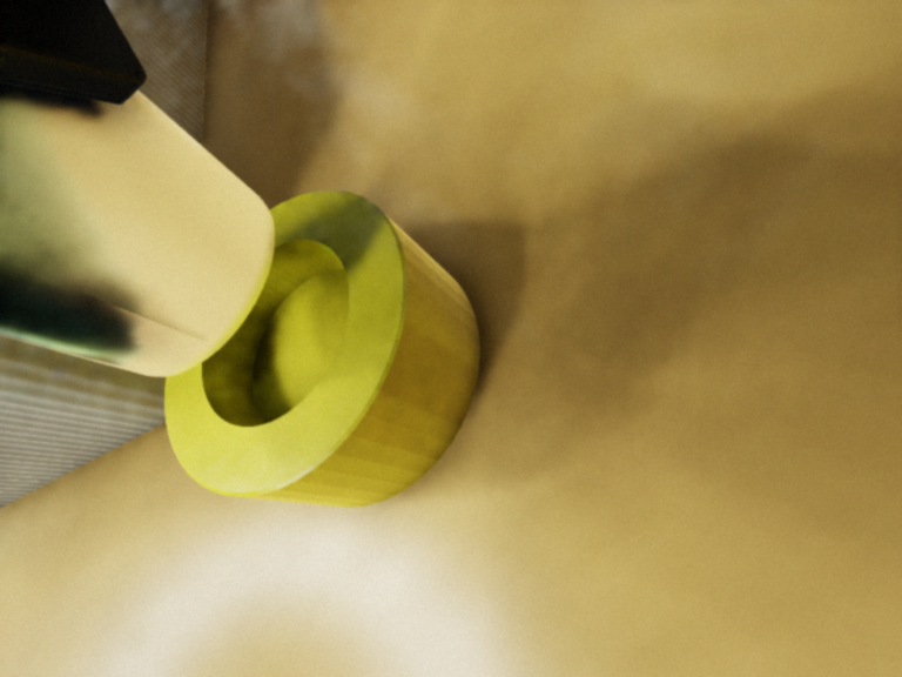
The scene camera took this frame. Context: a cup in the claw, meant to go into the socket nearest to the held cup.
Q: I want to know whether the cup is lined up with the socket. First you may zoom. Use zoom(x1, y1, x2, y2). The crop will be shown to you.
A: zoom(0, 30, 530, 560)
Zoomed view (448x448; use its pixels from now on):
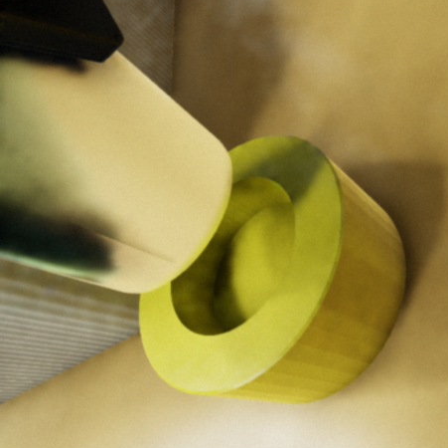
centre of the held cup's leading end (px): [178, 217]
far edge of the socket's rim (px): [186, 230]
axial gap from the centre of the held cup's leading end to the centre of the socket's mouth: 18.8 mm
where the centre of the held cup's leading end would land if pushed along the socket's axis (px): [226, 240]
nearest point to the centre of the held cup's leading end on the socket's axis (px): [179, 229]

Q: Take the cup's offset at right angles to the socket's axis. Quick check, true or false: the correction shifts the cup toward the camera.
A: True

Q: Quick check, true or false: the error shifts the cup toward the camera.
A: False

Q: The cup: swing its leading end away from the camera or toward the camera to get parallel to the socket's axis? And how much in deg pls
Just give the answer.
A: away, 4°

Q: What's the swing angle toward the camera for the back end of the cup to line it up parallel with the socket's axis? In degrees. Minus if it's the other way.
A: +4

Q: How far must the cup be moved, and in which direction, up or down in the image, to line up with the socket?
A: 3.0 mm down

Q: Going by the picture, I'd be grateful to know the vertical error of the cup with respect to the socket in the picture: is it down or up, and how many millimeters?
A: Up, 3.0 mm
